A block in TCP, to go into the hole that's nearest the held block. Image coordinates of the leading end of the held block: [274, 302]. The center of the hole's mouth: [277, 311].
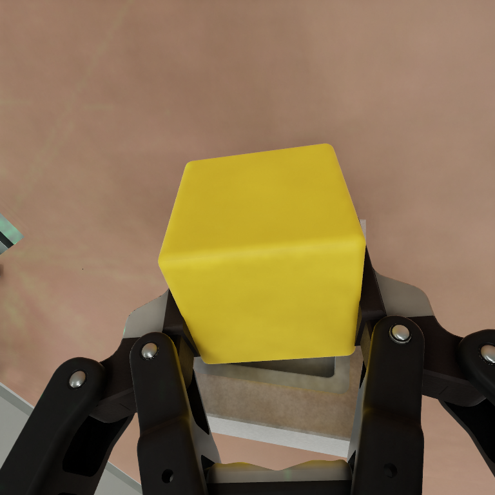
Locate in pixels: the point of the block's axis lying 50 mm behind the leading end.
[257, 192]

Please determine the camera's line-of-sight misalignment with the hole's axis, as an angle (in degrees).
29 deg

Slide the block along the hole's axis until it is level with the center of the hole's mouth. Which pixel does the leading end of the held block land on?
[279, 330]

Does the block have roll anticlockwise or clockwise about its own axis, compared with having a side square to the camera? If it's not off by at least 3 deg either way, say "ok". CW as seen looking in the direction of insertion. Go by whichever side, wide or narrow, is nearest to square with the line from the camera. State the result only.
Clockwise

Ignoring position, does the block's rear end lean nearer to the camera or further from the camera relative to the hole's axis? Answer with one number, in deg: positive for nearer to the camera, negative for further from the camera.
-8

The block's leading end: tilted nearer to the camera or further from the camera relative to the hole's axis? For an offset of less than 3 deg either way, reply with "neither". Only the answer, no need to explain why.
Nearer

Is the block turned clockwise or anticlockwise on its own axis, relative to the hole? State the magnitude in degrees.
Anticlockwise, 11 deg

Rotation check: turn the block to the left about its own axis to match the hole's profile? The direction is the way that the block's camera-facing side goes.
Yes

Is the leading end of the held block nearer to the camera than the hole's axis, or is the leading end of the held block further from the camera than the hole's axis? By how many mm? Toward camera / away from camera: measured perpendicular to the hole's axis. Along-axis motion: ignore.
Nearer, 8.8 mm
